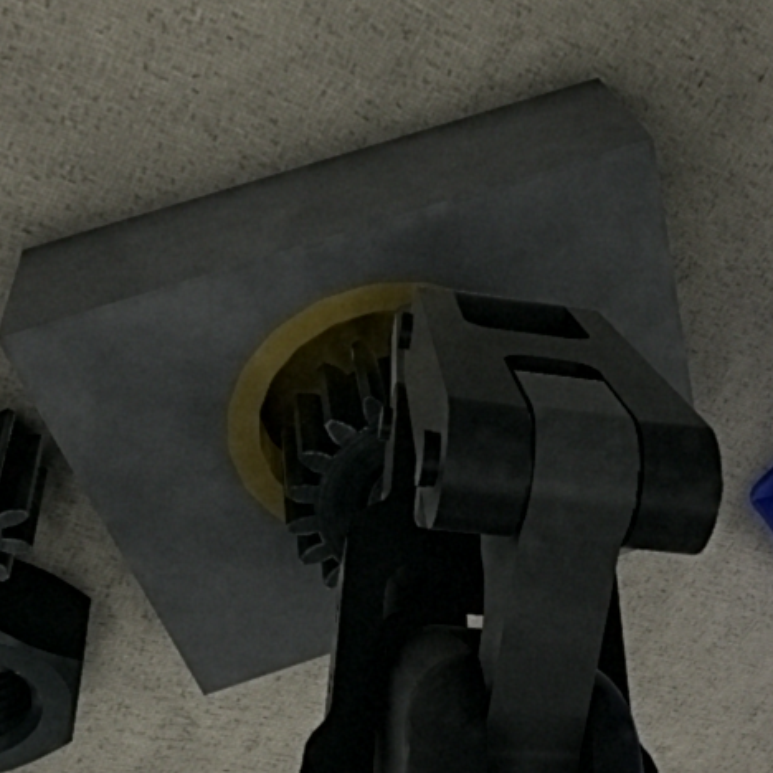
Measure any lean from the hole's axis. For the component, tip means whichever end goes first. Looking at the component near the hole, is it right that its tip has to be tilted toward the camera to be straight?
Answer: Yes

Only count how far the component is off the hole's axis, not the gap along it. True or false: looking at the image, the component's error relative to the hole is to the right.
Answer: True

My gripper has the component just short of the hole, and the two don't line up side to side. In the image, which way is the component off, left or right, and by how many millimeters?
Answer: Right, 3 mm

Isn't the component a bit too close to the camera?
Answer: No
